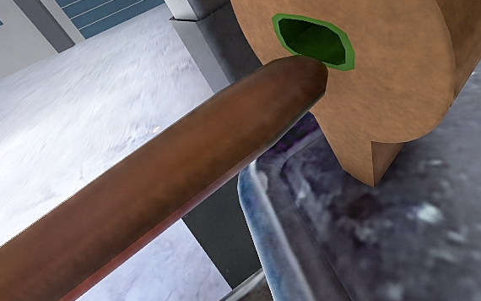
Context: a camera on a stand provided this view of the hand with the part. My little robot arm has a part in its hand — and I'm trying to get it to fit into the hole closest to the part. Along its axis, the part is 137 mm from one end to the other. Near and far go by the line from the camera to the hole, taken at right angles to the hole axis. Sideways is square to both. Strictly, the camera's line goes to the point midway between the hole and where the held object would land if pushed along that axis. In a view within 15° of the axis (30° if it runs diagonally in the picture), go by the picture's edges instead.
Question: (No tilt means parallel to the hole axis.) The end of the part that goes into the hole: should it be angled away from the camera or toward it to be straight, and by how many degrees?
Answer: Toward the camera, 2.9°
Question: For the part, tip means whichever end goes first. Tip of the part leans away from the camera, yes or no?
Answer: Yes
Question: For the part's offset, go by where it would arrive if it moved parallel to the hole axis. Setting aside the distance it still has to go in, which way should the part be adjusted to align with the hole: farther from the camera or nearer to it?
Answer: Farther
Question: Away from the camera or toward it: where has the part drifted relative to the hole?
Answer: Toward it
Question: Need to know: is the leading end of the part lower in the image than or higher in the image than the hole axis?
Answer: lower
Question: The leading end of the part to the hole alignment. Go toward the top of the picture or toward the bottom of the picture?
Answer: up
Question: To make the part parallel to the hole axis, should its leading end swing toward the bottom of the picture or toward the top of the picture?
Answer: up
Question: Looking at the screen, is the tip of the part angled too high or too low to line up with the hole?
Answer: Too low
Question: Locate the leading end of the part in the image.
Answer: (313, 63)
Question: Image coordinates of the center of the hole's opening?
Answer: (309, 40)
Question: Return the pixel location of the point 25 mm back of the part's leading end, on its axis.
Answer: (231, 124)
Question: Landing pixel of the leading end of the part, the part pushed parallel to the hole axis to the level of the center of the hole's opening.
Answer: (336, 42)
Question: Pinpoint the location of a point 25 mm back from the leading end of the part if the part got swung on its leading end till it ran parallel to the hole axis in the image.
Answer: (236, 132)
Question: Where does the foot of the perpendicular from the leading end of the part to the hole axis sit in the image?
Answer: (287, 59)
